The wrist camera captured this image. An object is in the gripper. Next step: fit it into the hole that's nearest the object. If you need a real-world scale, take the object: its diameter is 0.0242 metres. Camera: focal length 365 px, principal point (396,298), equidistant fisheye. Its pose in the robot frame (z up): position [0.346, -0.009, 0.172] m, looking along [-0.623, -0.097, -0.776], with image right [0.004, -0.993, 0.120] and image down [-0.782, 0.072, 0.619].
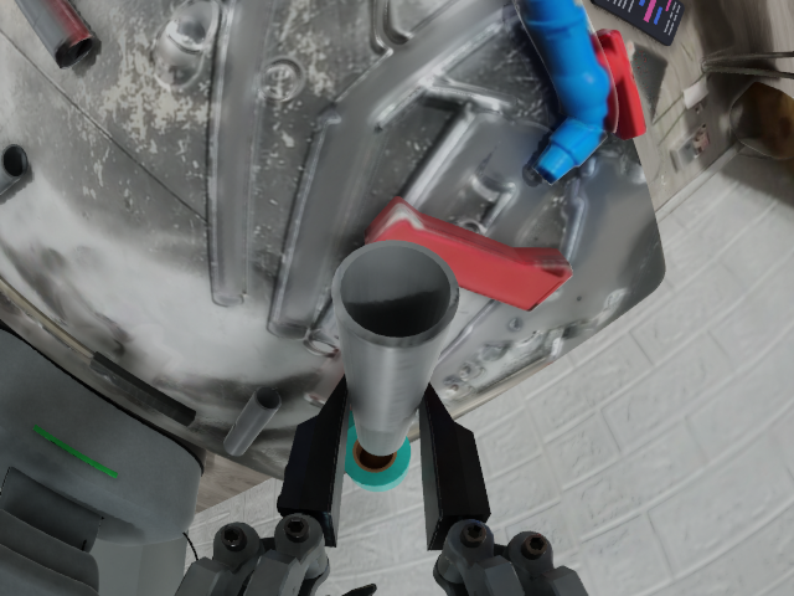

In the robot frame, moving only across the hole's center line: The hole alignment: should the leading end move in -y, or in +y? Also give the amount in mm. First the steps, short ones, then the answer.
Move right ≈ -7.6 mm, along [0.01, -0.99, 0.12]
Move down in the image ≈ -6.1 mm, along [-0.25, 0.12, 0.96]
y: -7.6 × -0.99 + -6.1 × 0.12 = 6.8 mm
Final answer: +y, 6.8 mm
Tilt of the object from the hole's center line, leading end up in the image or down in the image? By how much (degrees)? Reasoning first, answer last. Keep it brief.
Leading end at (381,432)
50 mm back along its center line: (384,403)
If it were straight, that would be at (375,395)
The difference has a component of 8.3 px down in the image
At about 2.49 px/mm, that's 8.3 / 2.49 = 3.3 mm
Its back end leans asin(3.3 / 50) = 4° that way, so its leading end points up in the image
Final answer: Up, 4°
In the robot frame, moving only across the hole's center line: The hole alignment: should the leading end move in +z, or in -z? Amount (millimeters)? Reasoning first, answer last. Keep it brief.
Move right ≈ -7.6 mm, along [0.01, -0.99, 0.12]
Move down in the image ≈ -6.1 mm, along [-0.25, 0.12, 0.96]
z: -7.6 × 0.12 + -6.1 × 0.96 = -6.8 mm
Final answer: -z, 6.8 mm
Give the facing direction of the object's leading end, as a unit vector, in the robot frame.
[-0.95, 0.02, -0.31]
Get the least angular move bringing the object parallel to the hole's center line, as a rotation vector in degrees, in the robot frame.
[-1, 4, 3]
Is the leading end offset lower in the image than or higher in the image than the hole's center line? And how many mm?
Lower, 6.1 mm
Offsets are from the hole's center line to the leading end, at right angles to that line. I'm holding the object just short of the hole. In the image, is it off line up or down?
down
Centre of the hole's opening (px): (374,451)
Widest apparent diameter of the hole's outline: 37 px
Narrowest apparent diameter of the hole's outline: 35 px
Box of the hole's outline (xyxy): [356, 433, 393, 469]
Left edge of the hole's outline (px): (356,450)
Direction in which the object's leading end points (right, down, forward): [-0.06, 0.55, 0.83]
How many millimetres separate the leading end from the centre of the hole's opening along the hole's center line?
Hard to tell when looking along the axis: roughly 55 to 81 mm. A side view would help.
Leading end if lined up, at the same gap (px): (366,420)
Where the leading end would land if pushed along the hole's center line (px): (385,459)
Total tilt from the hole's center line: 5°
